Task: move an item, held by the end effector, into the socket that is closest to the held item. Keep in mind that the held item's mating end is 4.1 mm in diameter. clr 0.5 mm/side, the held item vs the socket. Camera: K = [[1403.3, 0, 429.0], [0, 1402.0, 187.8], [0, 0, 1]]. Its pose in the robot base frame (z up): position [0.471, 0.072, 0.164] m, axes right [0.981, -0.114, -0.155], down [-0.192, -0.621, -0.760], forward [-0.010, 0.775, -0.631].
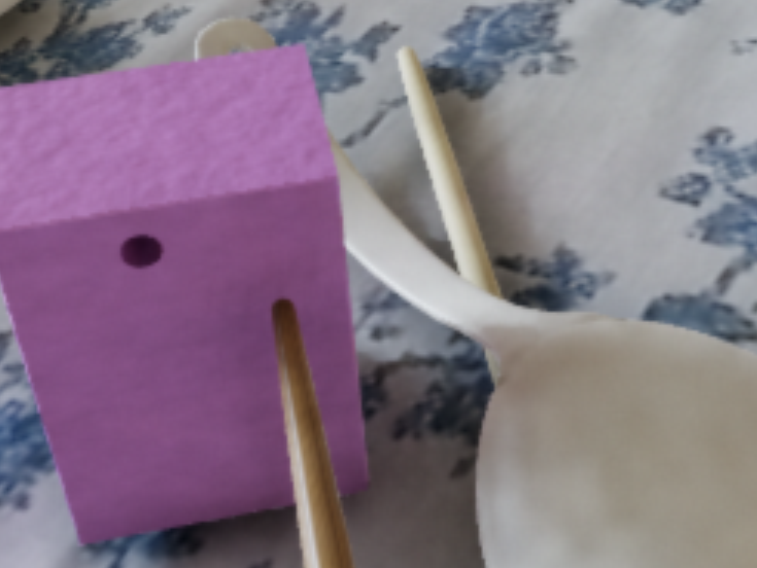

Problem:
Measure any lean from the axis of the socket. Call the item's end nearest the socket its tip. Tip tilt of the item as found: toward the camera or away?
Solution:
As found, the tip is tilted 7° away from the camera.
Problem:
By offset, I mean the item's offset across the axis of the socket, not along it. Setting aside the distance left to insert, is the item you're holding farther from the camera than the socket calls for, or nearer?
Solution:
Farther
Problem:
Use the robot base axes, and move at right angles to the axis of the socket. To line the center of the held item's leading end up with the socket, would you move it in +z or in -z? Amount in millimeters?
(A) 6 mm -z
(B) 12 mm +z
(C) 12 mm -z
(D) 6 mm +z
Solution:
B
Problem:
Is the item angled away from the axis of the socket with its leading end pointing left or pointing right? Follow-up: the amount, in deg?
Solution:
1° right
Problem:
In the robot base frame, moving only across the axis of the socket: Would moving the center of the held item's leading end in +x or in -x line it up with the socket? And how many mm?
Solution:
15 mm -x
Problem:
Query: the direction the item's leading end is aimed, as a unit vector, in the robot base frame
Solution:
[-0.10, 0.99, -0.13]
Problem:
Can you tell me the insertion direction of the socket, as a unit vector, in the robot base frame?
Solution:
[-0.09, 1.00, 0.00]
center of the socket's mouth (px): (141, 251)
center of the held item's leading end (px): (282, 305)
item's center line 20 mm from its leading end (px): (300, 404)
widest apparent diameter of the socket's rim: 43 px
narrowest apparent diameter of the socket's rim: 32 px
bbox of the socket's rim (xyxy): [119, 235, 162, 267]
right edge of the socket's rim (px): (162, 248)
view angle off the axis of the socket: 40°
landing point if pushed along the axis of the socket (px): (279, 289)
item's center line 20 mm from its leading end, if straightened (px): (303, 420)
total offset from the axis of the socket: 19 mm
